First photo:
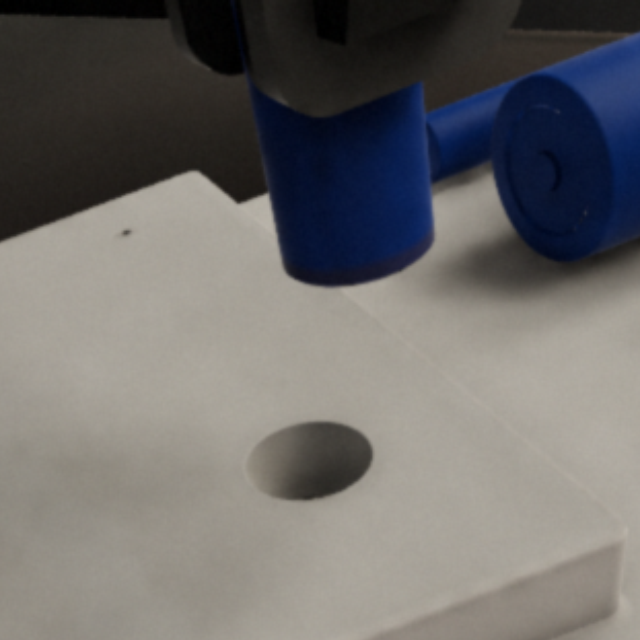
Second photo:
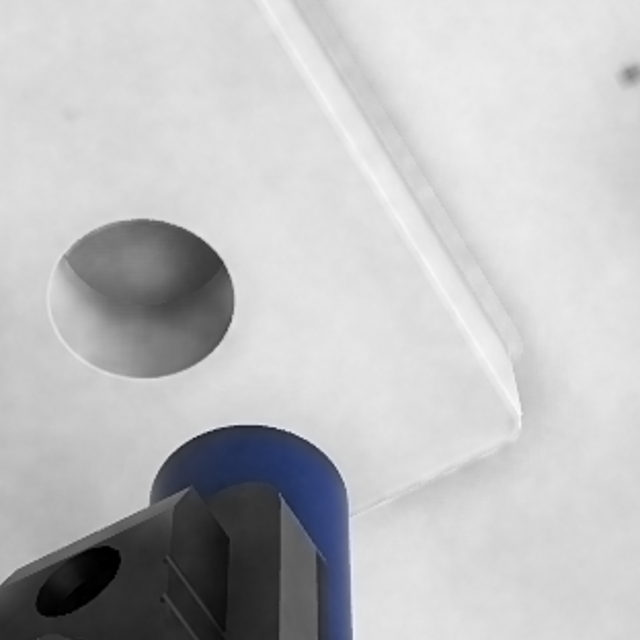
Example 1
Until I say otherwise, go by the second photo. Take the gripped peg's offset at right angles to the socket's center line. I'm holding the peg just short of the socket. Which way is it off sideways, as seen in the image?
Right.

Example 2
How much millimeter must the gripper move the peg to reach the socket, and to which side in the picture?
10 mm to the left

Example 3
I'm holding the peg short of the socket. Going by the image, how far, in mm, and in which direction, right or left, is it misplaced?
10 mm, right

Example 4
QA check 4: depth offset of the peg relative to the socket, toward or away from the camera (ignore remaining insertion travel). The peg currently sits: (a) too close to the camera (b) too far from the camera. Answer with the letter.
b

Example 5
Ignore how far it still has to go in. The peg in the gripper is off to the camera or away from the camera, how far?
Away from the camera, 1 mm.

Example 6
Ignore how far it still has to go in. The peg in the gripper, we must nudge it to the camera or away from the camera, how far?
To the camera, 1 mm.
